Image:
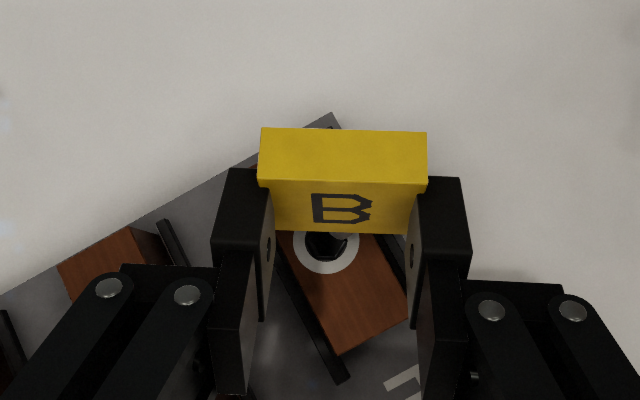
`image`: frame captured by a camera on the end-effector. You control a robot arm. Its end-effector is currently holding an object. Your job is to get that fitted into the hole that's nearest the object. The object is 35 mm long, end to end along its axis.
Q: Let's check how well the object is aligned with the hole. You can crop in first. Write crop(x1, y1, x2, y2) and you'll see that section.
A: crop(270, 160, 410, 300)
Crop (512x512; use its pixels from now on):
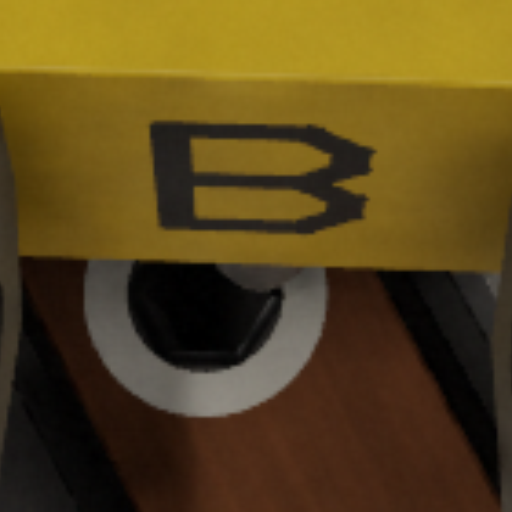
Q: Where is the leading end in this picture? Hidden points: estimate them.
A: [260, 253]
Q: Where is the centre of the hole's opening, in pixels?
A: [205, 294]
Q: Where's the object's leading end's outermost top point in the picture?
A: [260, 210]
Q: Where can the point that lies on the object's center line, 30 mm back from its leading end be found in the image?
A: [265, 29]
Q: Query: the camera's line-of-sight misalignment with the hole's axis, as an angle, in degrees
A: 8°
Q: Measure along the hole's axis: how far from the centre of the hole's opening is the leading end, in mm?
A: Can't tell exactly when looking along the axis: probably 0 to 11 mm. A side view would help.
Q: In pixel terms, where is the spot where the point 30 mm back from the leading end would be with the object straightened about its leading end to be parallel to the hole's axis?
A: [209, 174]
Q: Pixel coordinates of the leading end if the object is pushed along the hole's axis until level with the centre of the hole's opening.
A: [264, 259]
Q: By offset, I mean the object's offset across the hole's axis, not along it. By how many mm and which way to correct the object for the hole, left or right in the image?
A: 3.4 mm left
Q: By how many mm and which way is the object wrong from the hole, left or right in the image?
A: 3.4 mm right
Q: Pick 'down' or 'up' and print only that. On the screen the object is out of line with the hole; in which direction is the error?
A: up
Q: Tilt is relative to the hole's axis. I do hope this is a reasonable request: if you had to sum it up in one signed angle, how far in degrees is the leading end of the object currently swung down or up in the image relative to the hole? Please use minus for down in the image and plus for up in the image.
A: -13°
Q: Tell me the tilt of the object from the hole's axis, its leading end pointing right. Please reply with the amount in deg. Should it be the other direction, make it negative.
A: -5
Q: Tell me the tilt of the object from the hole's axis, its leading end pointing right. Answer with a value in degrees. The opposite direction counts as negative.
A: -5
